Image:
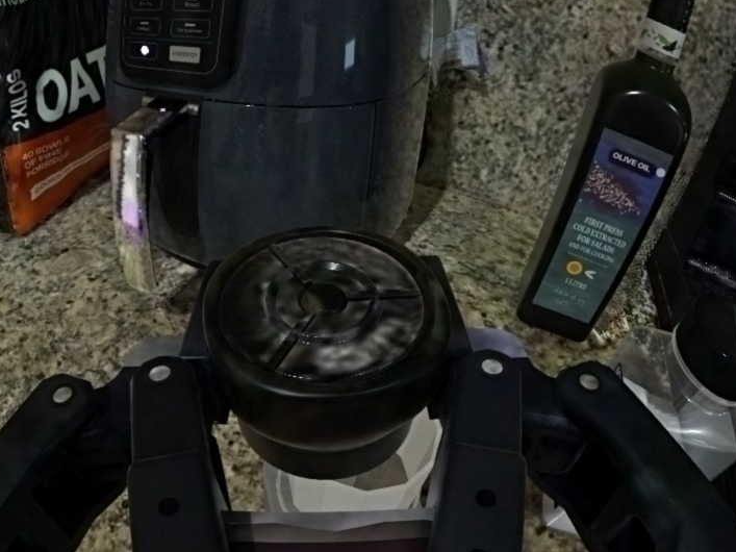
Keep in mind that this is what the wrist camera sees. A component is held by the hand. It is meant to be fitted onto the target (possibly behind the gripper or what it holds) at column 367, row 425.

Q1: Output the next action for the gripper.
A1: Swing the component's upper end 4° right, pivoting on its leading end. Shift the component 13 mm right and 1 mm closer to the camera. Then guide it straight on.

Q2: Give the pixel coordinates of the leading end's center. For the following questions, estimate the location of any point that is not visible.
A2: x=324, y=402

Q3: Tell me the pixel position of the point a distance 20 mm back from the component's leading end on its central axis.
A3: x=323, y=354

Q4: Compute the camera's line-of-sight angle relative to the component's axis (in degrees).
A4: 33

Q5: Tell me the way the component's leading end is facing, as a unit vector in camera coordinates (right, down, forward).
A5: [0.02, 0.71, 0.70]

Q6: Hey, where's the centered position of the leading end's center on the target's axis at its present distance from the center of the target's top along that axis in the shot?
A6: x=370, y=416

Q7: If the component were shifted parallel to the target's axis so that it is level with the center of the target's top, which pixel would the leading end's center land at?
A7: x=323, y=411
